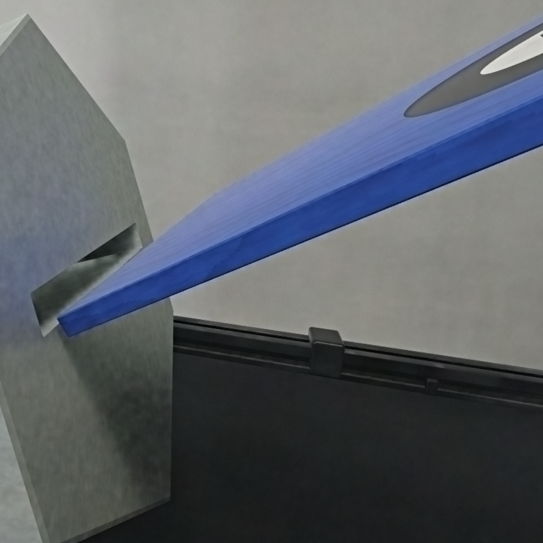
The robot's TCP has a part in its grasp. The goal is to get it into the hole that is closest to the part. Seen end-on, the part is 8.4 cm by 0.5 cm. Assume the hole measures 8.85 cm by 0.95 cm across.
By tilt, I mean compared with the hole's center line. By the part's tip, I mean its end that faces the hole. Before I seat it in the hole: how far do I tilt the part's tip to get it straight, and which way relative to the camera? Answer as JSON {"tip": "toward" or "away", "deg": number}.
{"tip": "toward", "deg": 25}
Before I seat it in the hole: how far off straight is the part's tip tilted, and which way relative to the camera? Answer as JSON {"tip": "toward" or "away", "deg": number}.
{"tip": "away", "deg": 25}
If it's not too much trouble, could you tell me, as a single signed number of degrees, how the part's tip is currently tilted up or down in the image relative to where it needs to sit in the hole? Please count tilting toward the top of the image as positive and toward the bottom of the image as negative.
-10°
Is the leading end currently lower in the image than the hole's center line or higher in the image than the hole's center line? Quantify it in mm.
higher, 0.2 mm
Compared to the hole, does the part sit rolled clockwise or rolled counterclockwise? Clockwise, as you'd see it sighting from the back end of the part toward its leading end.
counterclockwise
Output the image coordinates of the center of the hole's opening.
(102, 263)
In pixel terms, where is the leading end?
(157, 249)
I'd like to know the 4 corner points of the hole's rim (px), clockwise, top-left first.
(29, 293), (135, 222), (142, 247), (43, 337)
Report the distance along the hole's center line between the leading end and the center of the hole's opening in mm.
16.6 mm
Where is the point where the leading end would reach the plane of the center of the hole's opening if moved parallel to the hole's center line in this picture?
(102, 262)
